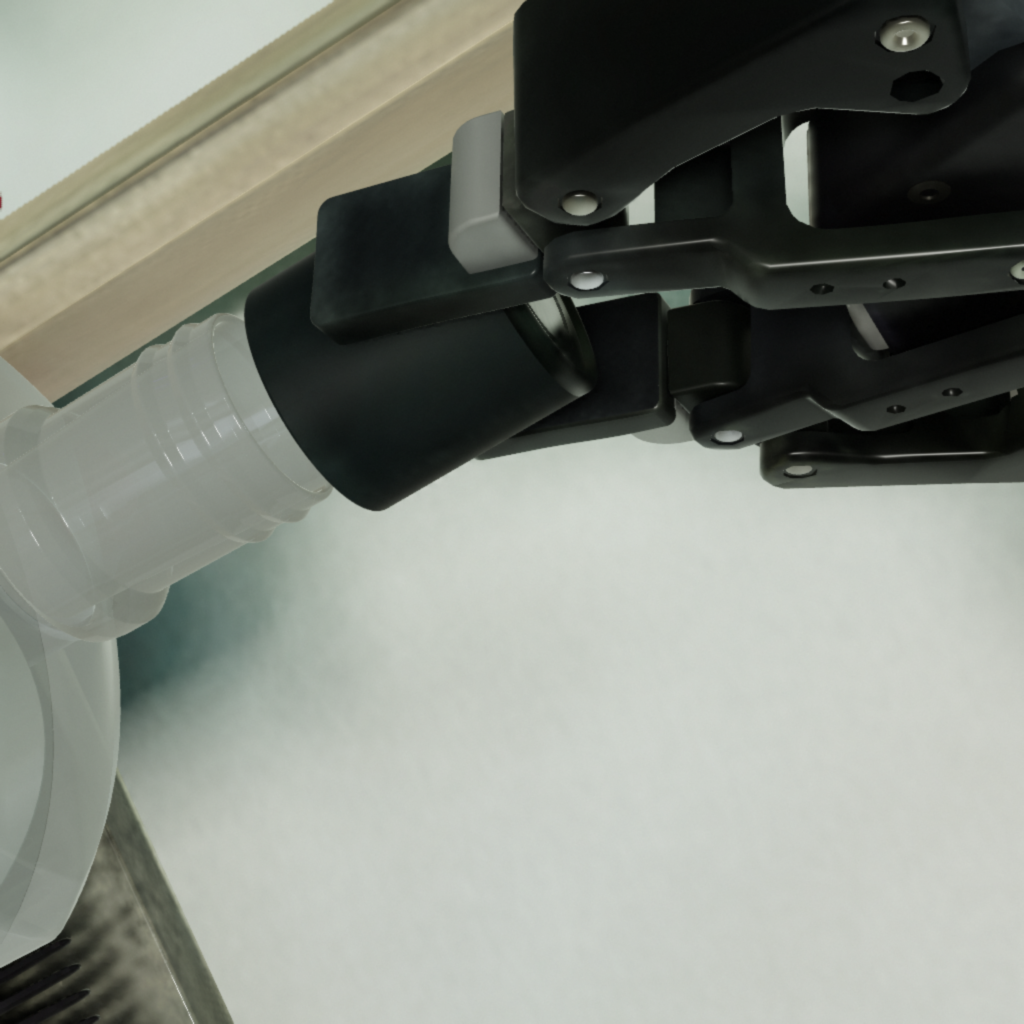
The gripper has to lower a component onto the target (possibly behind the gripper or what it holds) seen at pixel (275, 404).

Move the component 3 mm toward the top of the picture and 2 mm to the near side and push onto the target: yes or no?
Yes. It's already straight, so go ahead.
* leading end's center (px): (320, 400)
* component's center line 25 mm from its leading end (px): (450, 323)
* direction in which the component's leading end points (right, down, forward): [-0.85, 0.46, 0.26]
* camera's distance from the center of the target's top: 27.9 cm
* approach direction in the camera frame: [-0.85, 0.47, 0.25]
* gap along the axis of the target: 6 mm
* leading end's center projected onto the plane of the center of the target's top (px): (288, 418)
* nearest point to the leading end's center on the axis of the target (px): (307, 385)
